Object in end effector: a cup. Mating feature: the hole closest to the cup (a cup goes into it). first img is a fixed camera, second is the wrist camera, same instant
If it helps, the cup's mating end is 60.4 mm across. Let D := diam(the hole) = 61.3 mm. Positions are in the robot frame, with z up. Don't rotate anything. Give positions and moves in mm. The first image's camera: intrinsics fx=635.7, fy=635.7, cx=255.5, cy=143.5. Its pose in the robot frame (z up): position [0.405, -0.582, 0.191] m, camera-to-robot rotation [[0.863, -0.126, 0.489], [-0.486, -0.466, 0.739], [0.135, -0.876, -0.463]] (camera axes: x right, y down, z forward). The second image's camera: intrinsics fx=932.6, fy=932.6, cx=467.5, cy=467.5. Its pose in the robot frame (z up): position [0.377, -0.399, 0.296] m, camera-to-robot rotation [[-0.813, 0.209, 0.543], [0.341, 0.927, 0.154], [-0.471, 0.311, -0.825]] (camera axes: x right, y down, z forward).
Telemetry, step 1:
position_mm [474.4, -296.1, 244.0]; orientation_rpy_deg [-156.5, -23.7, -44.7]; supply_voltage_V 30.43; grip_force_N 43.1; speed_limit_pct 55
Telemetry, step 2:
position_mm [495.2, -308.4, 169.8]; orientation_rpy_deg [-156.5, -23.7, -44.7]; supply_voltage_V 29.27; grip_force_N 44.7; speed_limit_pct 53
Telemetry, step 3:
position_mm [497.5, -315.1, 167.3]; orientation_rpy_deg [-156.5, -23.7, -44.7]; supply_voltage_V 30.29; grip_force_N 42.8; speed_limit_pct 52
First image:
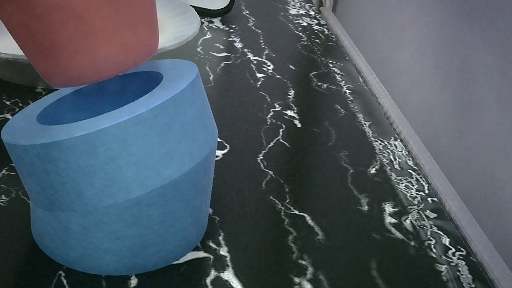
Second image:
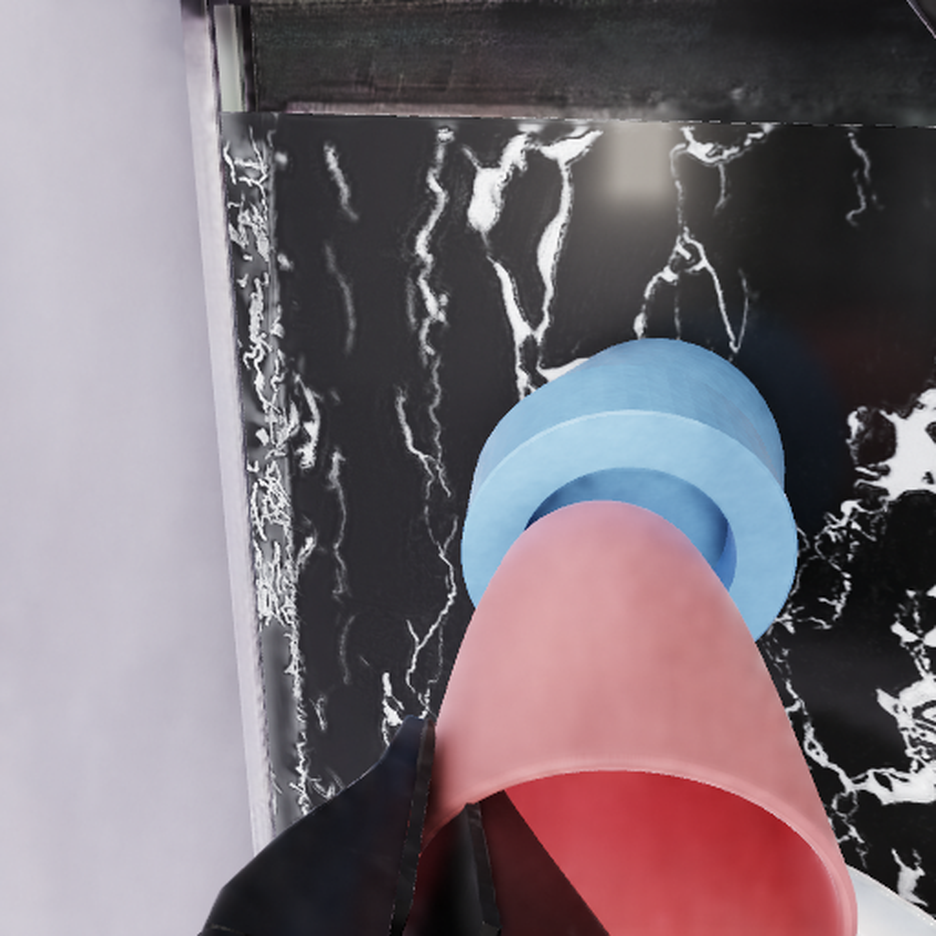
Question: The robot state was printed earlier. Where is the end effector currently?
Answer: [497.5, -315.1, 167.3]
